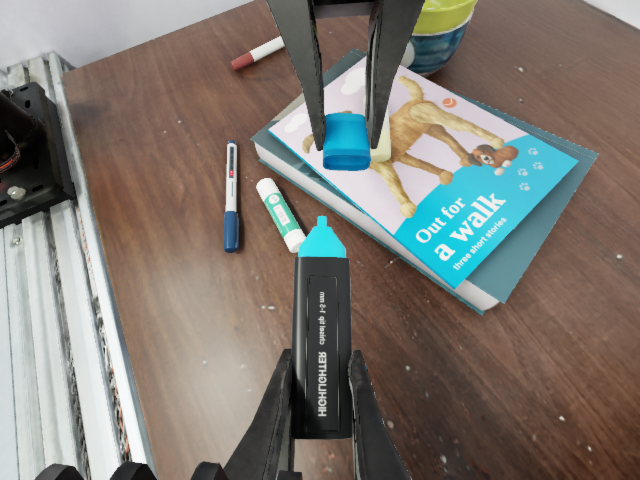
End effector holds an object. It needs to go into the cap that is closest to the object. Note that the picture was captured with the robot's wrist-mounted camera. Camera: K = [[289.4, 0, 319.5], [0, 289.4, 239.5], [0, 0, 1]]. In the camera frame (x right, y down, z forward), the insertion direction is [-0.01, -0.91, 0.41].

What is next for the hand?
Shift the object 14.2 mm right and 2.7 mm towards the camera. Then guide it straight in.
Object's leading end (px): (322, 215)
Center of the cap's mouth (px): (346, 163)
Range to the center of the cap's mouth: 16.9 cm
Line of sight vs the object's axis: 62 deg
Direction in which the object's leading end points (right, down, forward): [0.01, -0.92, 0.40]
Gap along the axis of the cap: 31.4 mm
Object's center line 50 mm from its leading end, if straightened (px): (323, 311)
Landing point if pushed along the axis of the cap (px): (321, 167)
